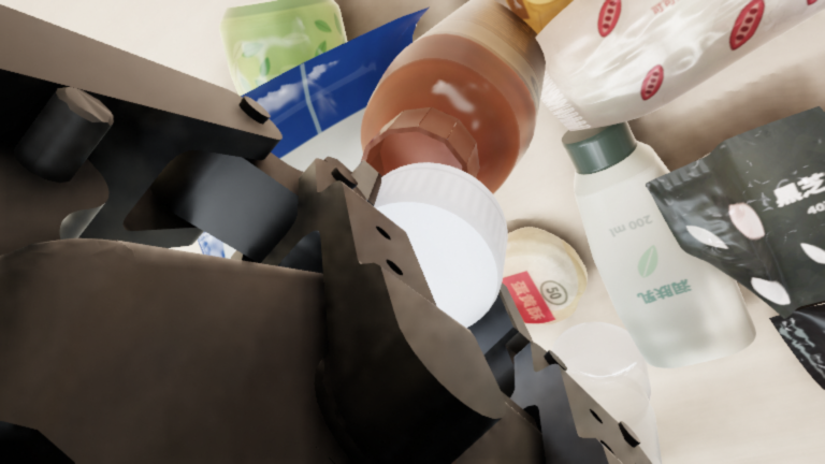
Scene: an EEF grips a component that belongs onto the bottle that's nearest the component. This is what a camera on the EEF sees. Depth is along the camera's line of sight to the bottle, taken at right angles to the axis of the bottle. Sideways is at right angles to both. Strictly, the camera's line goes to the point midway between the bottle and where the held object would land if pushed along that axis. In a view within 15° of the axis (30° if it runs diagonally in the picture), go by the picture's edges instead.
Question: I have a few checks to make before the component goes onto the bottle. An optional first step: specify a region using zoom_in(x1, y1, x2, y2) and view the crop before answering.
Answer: zoom_in(320, 60, 650, 390)
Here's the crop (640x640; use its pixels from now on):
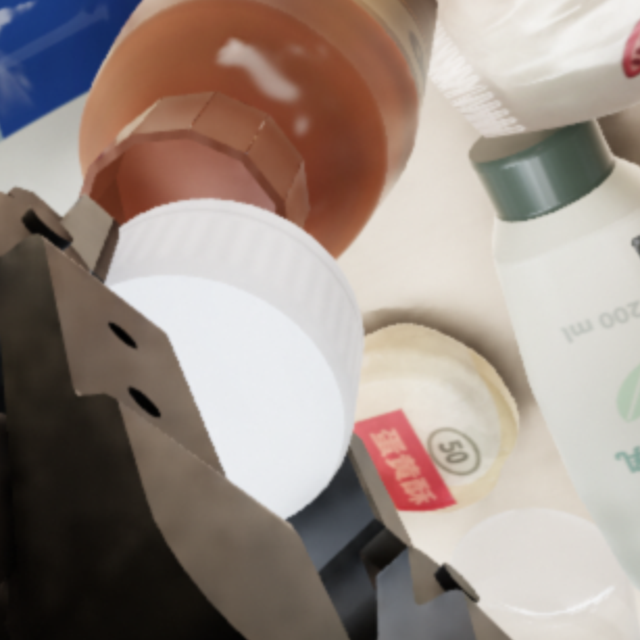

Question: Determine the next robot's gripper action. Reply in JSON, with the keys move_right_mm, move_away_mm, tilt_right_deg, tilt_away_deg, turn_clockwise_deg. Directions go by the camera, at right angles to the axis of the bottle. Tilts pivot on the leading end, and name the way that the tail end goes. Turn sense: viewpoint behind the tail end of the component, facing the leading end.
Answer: {"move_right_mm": -10.7, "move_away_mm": -1.1, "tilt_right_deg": -2, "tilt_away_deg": 1, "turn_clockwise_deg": 0}
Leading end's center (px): [219, 328]
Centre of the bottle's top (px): [180, 237]
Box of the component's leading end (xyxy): [81, 195, 363, 445]
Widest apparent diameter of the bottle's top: 226 px
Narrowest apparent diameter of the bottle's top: 194 px
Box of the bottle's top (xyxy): [73, 128, 292, 334]
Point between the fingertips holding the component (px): [173, 382]
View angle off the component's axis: 32°
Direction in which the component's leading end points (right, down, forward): [0.21, -0.49, 0.84]
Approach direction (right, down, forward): [0.25, -0.49, 0.83]
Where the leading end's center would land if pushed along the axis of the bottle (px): [242, 276]
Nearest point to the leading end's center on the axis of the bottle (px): [151, 285]
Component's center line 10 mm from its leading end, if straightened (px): [201, 367]
